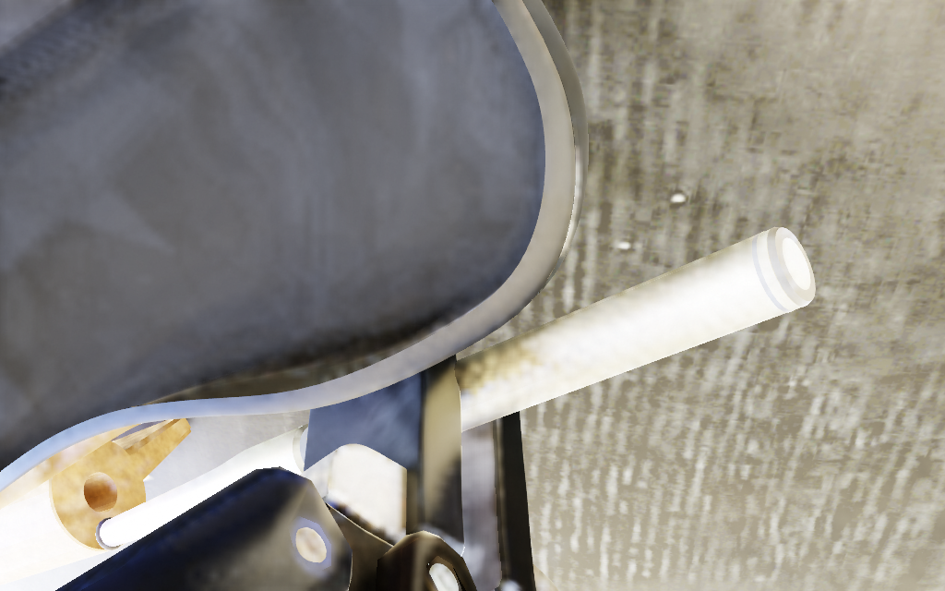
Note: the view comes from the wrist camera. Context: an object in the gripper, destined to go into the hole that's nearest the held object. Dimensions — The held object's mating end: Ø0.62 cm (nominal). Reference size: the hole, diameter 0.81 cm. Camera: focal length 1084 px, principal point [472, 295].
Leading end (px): [109, 534]
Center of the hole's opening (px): [100, 492]
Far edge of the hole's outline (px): [116, 487]
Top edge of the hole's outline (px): [94, 472]
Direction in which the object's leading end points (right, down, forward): [-0.74, 0.34, 0.58]
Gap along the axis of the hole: 10.0 mm
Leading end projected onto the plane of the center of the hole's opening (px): [74, 545]
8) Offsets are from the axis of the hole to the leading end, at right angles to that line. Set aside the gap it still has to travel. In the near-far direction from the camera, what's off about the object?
It's too near the camera.
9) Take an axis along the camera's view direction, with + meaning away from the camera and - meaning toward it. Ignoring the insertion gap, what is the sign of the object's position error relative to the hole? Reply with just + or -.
-
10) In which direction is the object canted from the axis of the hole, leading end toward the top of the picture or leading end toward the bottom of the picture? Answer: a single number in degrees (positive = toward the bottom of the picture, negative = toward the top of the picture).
2
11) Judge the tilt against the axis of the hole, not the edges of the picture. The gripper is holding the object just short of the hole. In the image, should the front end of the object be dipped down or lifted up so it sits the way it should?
up
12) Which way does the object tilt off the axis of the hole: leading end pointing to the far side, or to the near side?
Far side
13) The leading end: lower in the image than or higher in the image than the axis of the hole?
Lower
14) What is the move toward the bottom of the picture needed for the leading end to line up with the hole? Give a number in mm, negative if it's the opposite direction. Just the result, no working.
-8.1
